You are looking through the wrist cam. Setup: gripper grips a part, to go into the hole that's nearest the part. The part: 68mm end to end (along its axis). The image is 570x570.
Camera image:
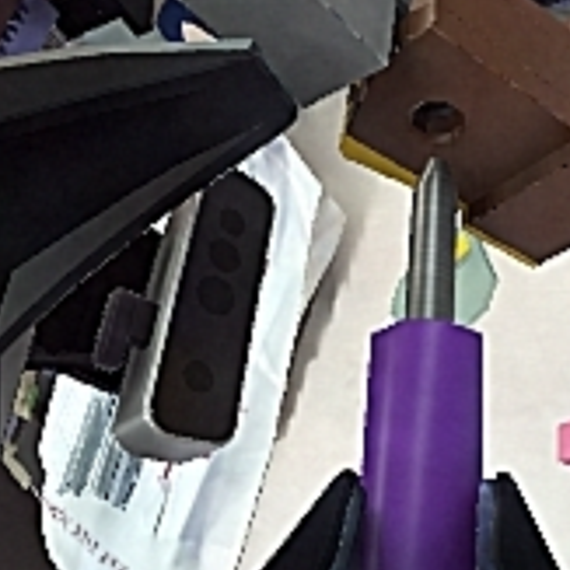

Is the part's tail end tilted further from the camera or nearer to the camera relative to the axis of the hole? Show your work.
Leading end at (436,163)
50 mm back along its center line: (423,483)
If it were straight, that would be at (422,476)
The difference has a component of 7.2 px further from the camera
At about 2.33 px/mm, that's 7.2 / 2.33 = 3.1 mm
Its tail end leans asin(3.1 / 50) = 4° that way, so its leading end points nearer to the camera
So: Further
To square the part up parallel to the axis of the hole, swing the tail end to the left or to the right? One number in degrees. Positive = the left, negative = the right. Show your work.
Leading end at (436,163)
50 mm back along its center line: (423,483)
If it were straight, that would be at (422,476)
The difference has a component of 1.0 px to the right
At about 8.04 px/mm, that's 1.0 / 8.04 = 0.1 mm
Its tail end leans asin(0.1 / 50) = 0° that way
So: 0
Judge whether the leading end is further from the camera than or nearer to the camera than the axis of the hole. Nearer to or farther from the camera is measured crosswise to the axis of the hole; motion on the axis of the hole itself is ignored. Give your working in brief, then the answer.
Leading end at (436,163), hole at (435,121)
Gap along the axis ≈ 2.8 mm
Pushed straight in, it lands at (437,150)
Its miss has a component of 28.2 px further from the camera
Scale that way ≈ 4.25 px/mm
Offset = 28.2 / 4.25 = 6.6 mm
So: Further
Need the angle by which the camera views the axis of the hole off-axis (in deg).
48°
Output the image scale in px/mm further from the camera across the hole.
4.4
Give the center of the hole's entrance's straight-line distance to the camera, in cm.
12.6 cm
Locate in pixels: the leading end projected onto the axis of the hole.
(434,135)
